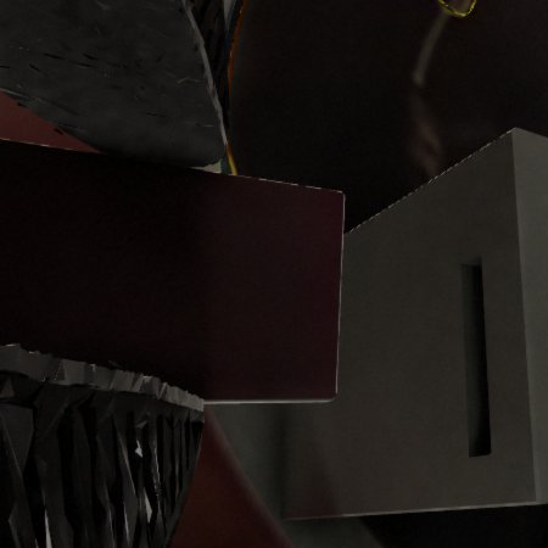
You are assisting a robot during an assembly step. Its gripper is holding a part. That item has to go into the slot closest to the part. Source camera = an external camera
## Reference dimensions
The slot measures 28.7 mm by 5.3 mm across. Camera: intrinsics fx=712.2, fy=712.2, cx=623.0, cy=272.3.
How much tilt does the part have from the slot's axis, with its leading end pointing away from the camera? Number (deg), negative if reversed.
-8

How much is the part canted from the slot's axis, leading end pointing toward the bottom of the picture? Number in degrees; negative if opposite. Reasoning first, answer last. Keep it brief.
Leading end at [339, 294]
30 mm back along its center line: [18, 269]
If it were straight, that would be at [21, 261]
The difference has a component of 6.7 px toward the bottom of the picture
At about 10.66 px/mm, that's 6.7 / 10.66 = 0.6 mm
Its back end leans asin(0.6 / 30) = 1° that way, so its leading end points toward the top of the picture
=> -1

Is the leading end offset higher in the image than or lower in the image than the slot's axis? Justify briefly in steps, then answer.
Leading end at [339, 294], slot at [475, 353]
Gap along the axis ≈ 21.5 mm
Pushed straight in, it lands at [485, 309]
Its miss has a component of 45.2 px toward the top of the picture
Scale that way ≈ 6.98 px/mm
Offset = 45.2 / 6.98 = 6.5 mm
=> Higher

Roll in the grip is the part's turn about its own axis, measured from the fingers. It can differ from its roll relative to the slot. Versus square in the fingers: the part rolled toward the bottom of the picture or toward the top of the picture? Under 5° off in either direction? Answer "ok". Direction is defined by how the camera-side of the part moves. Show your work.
Across its leading end, its midline runs from [335, 400] to [342, 194]
Square in the fingers, that would run from [336, 400] to [341, 195]
So it's rolled about 2° toward the bottom of the picture
=> ok

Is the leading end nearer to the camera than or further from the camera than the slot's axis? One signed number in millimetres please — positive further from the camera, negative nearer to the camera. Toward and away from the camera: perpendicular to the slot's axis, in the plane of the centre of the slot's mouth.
-1.5

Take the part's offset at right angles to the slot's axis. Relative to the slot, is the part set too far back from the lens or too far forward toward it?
Too far forward toward the lens, 1.5 mm.

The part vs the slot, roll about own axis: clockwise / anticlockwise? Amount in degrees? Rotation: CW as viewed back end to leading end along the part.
Clockwise, 3°
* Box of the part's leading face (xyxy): [332, 191, 345, 401]
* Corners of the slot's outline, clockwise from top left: [460, 263], [481, 253], [491, 454], [469, 457]
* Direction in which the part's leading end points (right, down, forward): [0.78, 0.10, 0.61]
